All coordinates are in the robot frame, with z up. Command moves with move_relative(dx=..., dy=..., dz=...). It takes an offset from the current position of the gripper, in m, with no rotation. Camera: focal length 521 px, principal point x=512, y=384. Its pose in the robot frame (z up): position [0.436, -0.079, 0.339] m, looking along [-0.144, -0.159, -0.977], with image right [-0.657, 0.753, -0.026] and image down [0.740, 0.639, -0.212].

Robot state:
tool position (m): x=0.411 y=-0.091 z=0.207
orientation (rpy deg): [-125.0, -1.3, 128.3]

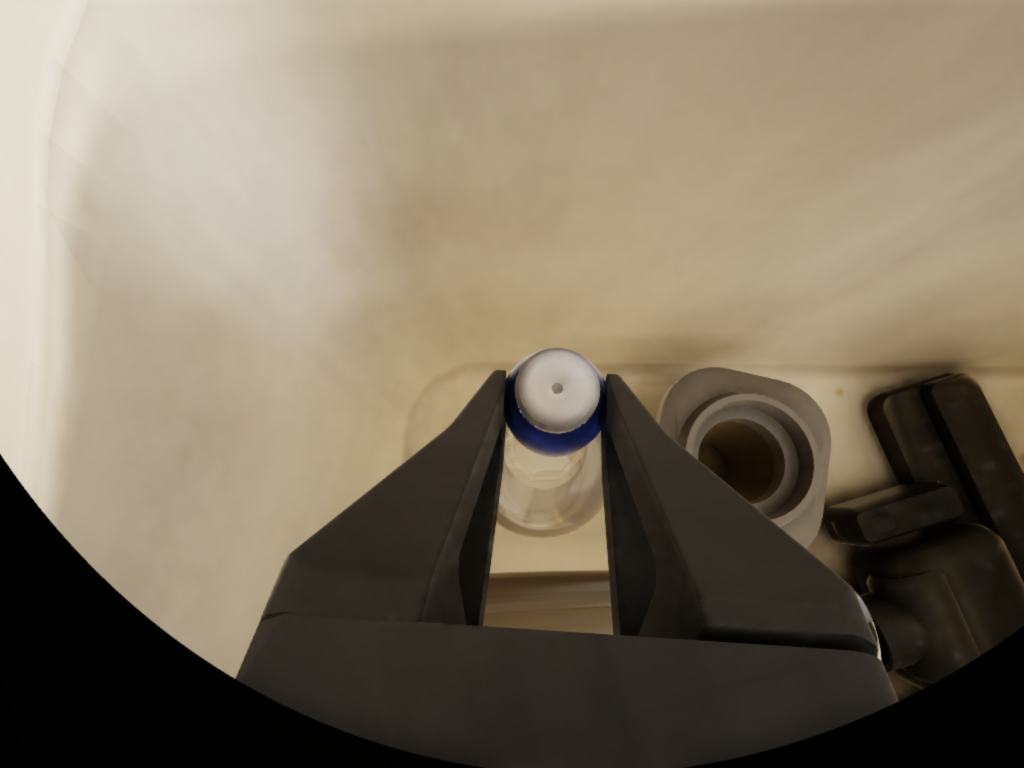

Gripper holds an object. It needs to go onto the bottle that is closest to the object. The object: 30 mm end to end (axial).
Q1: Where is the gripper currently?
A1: x=0.411 y=-0.091 z=0.207
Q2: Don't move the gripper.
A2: move_relative(dx=0.000, dy=0.000, dz=0.000)
